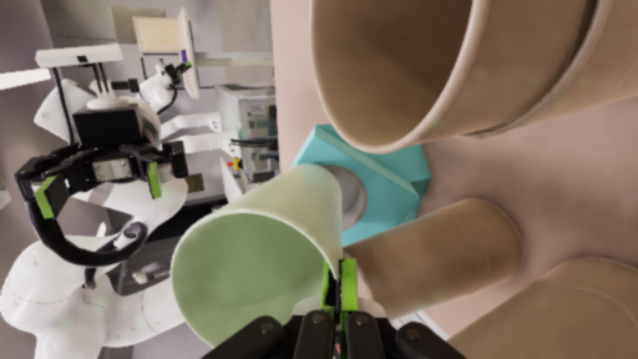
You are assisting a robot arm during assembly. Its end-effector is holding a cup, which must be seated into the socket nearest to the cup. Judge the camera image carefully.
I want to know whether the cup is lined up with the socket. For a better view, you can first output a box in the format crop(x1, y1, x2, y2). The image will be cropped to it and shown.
crop(190, 39, 510, 359)
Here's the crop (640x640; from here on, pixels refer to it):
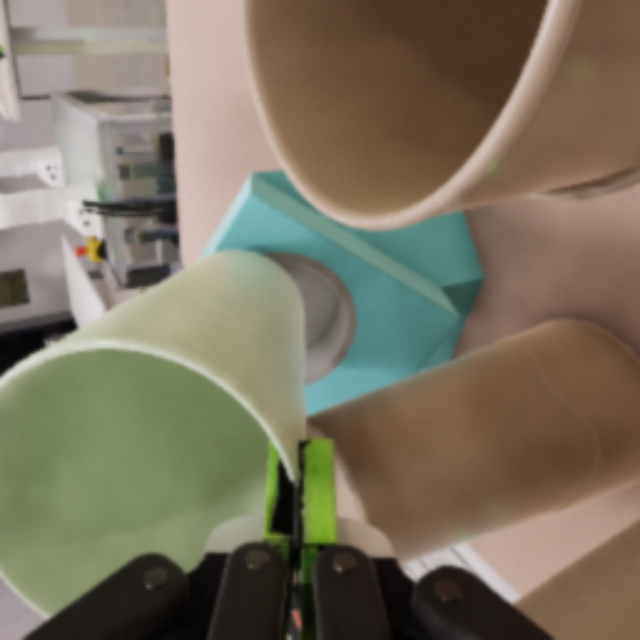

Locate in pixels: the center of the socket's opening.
x=278, y=324

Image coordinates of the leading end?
x=238, y=313

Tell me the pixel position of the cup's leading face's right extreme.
x=304, y=315

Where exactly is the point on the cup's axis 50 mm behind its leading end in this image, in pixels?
x=218, y=349

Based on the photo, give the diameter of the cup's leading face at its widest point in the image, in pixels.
131 px

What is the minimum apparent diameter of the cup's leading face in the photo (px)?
122 px

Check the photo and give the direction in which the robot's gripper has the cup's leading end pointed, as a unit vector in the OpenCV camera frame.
[0.14, -0.25, 0.96]

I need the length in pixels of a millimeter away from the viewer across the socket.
1.7

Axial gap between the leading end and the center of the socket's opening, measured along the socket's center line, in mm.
Unclear from this far: about 0 to 21 mm. A closer look would help.

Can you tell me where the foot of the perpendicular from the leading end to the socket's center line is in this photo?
x=279, y=331

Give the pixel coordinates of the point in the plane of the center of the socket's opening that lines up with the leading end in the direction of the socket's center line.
x=239, y=307

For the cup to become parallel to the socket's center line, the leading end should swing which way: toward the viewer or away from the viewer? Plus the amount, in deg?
Toward, 8 degrees

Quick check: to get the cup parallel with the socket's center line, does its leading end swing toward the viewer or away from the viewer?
Toward

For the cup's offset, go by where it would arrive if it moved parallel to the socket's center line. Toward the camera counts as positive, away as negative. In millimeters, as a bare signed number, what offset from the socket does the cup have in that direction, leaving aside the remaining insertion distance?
10

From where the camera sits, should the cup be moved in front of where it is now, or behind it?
behind

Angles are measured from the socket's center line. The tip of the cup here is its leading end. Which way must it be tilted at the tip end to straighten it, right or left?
left

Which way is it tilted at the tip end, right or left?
right
